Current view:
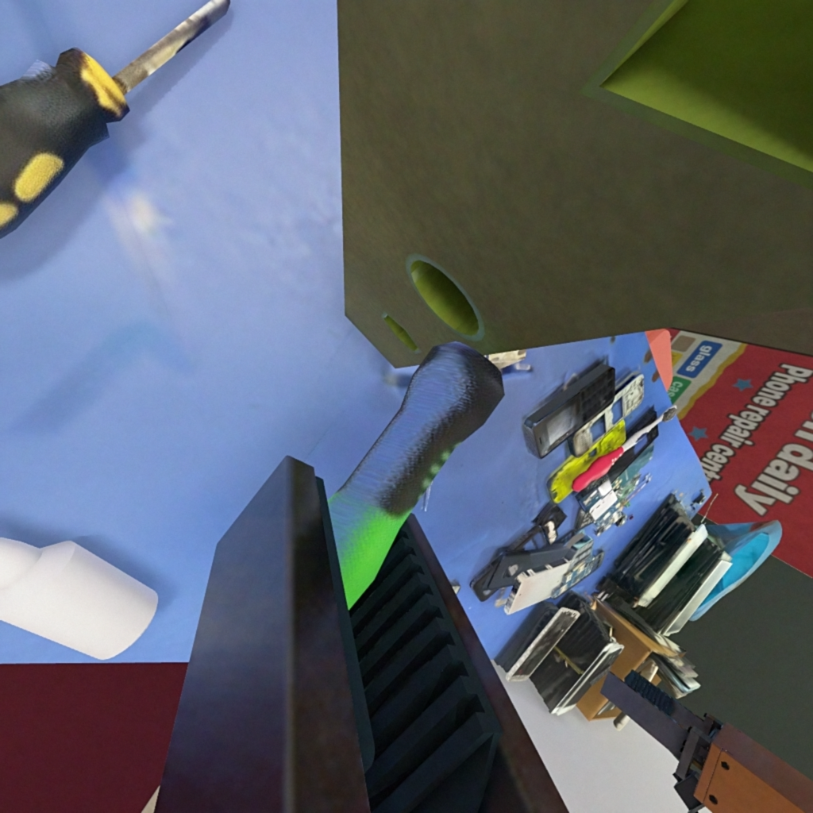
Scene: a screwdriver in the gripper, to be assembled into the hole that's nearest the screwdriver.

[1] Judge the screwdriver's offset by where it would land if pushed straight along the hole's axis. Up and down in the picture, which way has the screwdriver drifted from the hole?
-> Down

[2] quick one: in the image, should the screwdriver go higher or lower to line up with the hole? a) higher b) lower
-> a

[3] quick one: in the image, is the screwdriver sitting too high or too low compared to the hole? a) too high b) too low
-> b

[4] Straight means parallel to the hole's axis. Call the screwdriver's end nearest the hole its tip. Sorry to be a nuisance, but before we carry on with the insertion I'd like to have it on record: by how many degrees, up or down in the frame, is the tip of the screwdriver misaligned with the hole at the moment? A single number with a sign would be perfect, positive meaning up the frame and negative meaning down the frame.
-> +10.2°

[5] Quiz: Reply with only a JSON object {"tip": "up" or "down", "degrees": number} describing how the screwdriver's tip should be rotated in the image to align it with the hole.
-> {"tip": "down", "degrees": 10.2}

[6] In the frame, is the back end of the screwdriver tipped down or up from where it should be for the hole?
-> down

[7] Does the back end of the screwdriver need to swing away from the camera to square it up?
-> No

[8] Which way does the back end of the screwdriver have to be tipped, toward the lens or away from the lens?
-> Toward the lens

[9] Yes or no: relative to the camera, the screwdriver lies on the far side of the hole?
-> No
